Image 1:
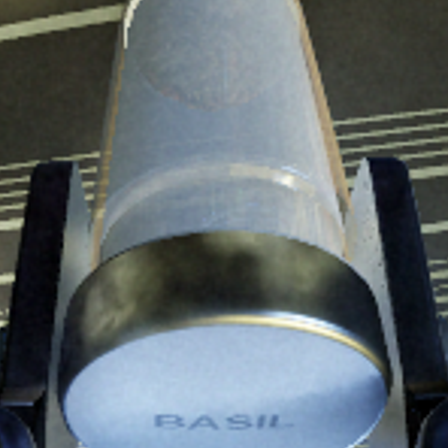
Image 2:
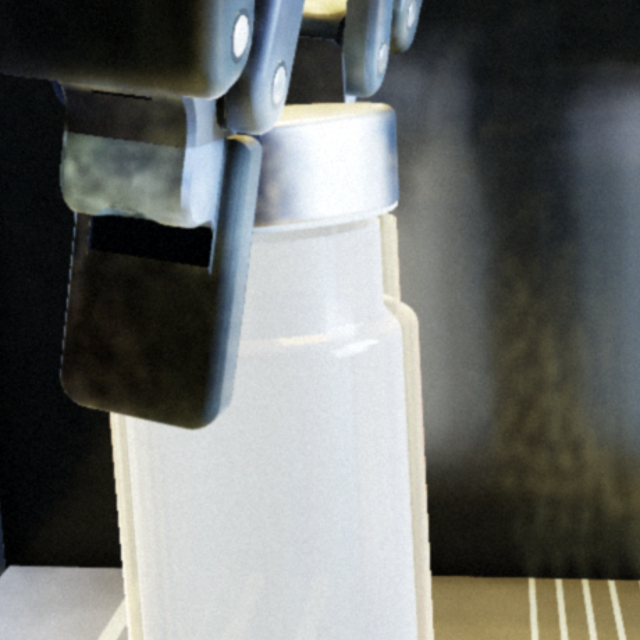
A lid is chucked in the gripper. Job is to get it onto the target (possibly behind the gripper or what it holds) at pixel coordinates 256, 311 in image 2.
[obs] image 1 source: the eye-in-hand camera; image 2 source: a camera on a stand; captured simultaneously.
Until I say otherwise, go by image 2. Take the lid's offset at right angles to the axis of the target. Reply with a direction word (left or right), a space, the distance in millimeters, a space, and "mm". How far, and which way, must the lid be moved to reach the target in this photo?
right 2.2 mm
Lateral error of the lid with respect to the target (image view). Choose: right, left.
Left
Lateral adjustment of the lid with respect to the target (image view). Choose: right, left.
Right
